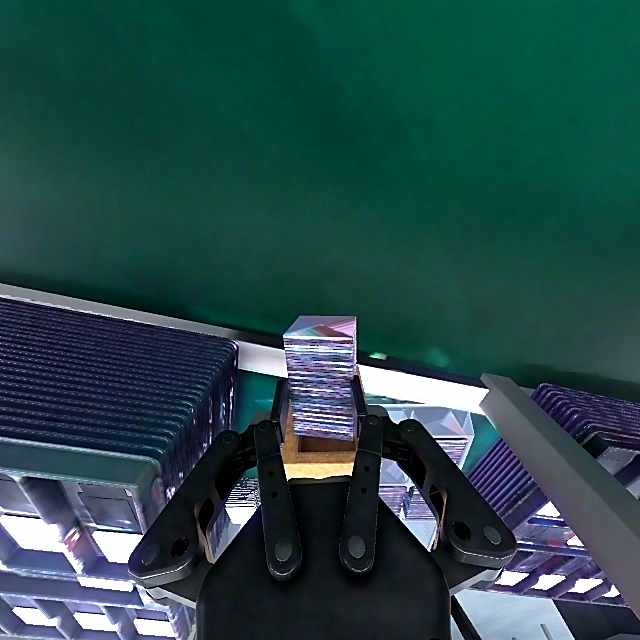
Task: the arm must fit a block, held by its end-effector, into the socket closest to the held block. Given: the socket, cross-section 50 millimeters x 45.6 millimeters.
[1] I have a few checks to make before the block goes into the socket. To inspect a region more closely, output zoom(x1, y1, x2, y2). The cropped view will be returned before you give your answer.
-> zoom(210, 260, 430, 480)
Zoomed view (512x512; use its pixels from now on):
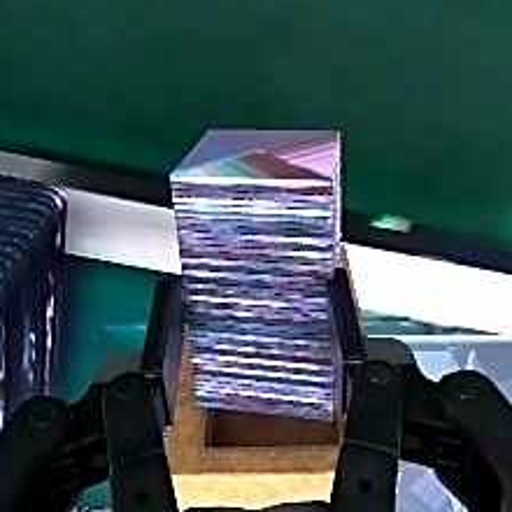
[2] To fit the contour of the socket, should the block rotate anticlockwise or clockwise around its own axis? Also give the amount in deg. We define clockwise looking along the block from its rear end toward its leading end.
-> Anticlockwise, 11°
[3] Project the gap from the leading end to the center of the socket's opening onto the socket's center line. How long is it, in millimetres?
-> 7 mm
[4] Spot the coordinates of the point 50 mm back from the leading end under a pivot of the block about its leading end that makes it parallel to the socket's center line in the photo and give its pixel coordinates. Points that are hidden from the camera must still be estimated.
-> (270,263)
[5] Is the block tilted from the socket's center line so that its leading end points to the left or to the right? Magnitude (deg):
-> Right, 1°
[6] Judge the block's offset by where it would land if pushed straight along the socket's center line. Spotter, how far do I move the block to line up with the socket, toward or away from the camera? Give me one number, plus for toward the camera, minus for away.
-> +5 mm
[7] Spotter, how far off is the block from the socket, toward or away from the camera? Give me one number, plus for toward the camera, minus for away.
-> -5 mm
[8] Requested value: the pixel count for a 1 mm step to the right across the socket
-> 2.6
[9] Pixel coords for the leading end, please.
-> (273,366)
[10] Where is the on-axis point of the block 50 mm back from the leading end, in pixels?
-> (267,252)
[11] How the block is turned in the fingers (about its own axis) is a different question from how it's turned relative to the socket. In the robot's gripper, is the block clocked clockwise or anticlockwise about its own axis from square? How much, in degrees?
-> Clockwise, 12°
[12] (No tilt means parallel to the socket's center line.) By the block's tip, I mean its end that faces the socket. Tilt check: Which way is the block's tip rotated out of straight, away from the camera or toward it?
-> The tip is rotated 7° toward the camera.
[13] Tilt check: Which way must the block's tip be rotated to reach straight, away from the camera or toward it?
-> The tip must be rotated 7° away from the camera.
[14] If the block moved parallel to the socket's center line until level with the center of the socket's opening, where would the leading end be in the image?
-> (273,379)
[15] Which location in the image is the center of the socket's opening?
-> (274,389)
